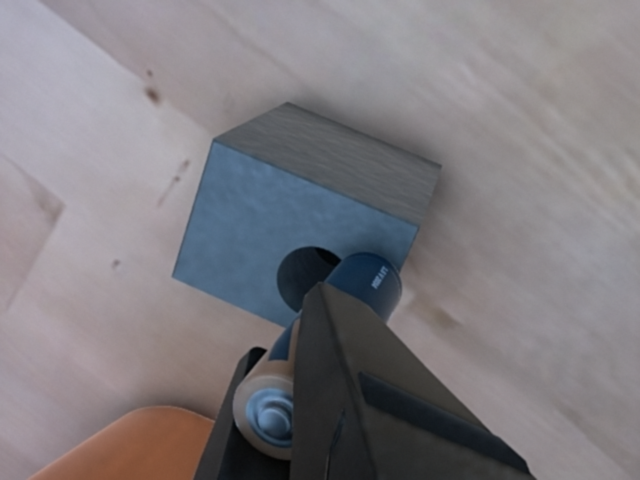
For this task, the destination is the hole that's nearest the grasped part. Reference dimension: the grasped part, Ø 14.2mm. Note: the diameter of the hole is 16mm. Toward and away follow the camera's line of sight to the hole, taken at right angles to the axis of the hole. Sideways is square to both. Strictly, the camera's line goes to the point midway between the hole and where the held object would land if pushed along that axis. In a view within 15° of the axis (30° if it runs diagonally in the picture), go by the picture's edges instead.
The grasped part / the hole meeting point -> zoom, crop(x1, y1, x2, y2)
crop(210, 130, 490, 410)
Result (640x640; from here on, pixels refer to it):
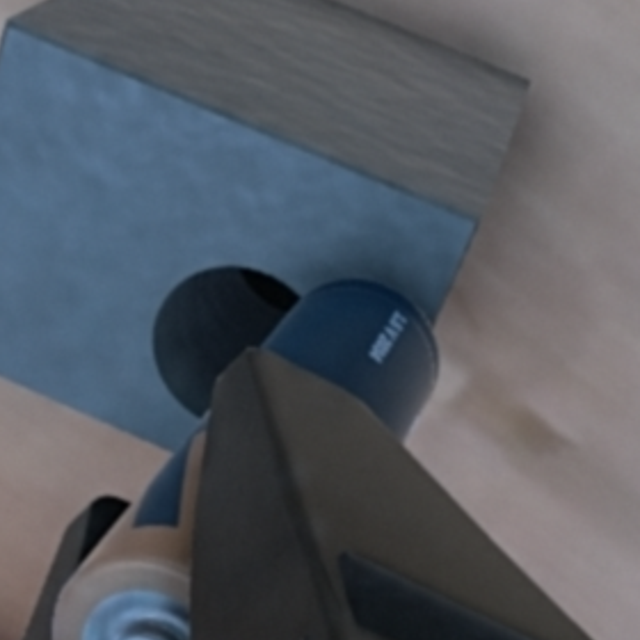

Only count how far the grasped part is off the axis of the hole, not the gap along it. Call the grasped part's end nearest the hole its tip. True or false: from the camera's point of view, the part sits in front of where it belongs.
True

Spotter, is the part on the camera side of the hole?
Yes

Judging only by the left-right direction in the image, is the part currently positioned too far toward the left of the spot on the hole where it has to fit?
No

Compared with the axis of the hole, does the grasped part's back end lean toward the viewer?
no

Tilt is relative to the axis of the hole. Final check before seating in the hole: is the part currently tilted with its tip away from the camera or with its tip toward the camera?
It is tilted with its tip 4° toward the camera.

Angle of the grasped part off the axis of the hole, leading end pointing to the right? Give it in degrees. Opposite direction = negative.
4

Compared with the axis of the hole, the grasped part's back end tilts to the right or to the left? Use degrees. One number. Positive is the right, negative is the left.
-4

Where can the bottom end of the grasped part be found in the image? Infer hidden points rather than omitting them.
(362, 351)

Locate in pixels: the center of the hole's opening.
(237, 350)

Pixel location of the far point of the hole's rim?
(199, 419)

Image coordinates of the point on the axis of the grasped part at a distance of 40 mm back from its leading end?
(204, 585)

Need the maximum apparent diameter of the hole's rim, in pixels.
178 px

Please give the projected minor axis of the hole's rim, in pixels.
159 px

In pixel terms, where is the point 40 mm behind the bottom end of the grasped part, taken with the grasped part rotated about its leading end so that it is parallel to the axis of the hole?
(256, 577)

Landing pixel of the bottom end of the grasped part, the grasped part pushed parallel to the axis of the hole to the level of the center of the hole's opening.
(364, 346)
